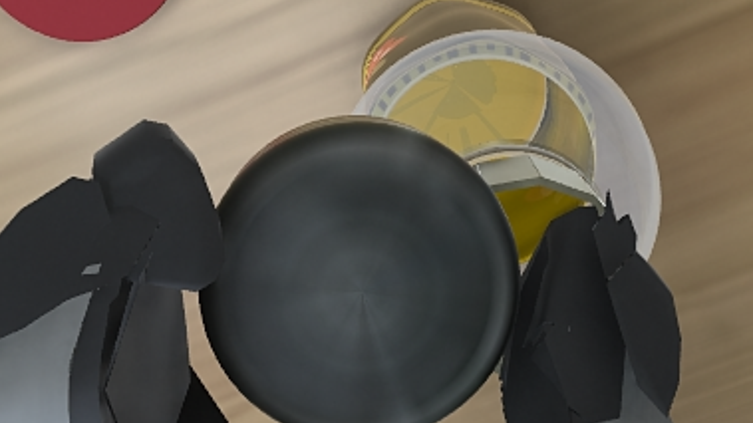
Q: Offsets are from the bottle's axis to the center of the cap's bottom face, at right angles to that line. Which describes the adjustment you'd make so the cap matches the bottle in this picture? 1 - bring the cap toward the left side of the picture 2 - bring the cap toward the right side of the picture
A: 2

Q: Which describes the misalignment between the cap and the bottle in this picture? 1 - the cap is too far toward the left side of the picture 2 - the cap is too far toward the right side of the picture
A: 1

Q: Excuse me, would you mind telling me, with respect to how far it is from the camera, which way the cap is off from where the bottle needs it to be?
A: Too near the camera

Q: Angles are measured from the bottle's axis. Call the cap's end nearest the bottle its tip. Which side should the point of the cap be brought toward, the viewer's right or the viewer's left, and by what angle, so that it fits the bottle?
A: The viewer's right, 7°

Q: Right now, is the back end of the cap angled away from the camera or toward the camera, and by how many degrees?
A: Toward the camera, 7 degrees
